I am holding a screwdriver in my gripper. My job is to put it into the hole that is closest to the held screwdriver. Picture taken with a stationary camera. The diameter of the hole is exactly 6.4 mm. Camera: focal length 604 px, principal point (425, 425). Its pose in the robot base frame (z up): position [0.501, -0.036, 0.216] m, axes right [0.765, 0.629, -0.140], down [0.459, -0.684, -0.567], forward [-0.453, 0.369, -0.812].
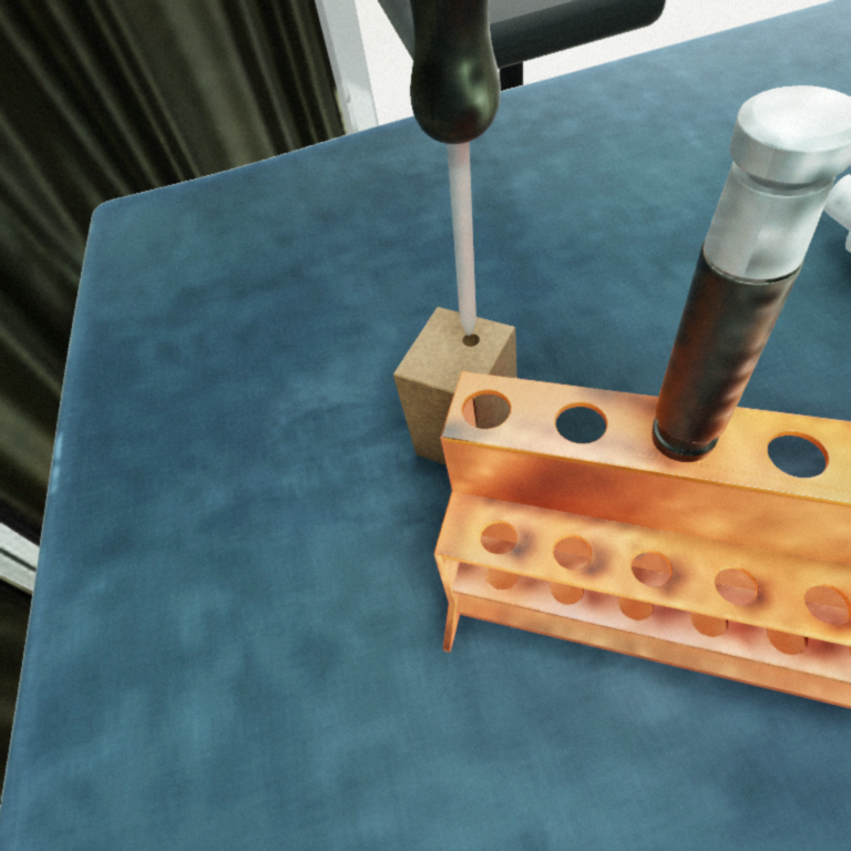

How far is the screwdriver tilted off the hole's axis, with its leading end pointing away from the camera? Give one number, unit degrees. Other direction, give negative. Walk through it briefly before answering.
If it were straight, the screwdriver would be seen about 44° from end-on
It's seen about 40° from end-on
Its rear end leans 44 - 40 = 4° nearer to the camera, so its leading end points further from the camera
Answer: 4

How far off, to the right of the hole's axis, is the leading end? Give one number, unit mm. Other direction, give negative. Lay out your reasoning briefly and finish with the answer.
Leading end at (468, 332), hole at (470, 340)
Gap along the axis ≈ 4.0 mm
Pushed straight in, it lands at (469, 340)
Its miss has a component of 1.2 px to the left
Scale that way ≈ 2.75 px/mm
Offset = 1.2 / 2.75 = 0.4 mm
Answer: -0.4

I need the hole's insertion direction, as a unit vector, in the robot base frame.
[0.00, 0.00, -1.00]

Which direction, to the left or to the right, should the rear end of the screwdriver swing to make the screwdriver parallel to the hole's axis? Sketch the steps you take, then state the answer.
Leading end at (468, 332)
50 mm back along its center line: (462, 221)
If it were straight, that would be at (454, 214)
The difference has a component of 6.8 px to the right
At about 3.46 px/mm, that's 6.8 / 3.46 = 2.0 mm
Its rear end leans asin(2.0 / 50) = 2° that way, so its leading end points to the left
Answer: Left

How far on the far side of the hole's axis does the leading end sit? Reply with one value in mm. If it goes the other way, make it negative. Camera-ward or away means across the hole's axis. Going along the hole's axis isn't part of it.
0.1

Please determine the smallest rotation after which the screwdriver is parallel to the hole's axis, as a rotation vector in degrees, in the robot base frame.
[-1, -4, 0]

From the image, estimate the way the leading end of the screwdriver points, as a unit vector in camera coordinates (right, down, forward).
[0.10, 0.51, 0.85]

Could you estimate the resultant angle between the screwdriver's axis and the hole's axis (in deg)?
5°
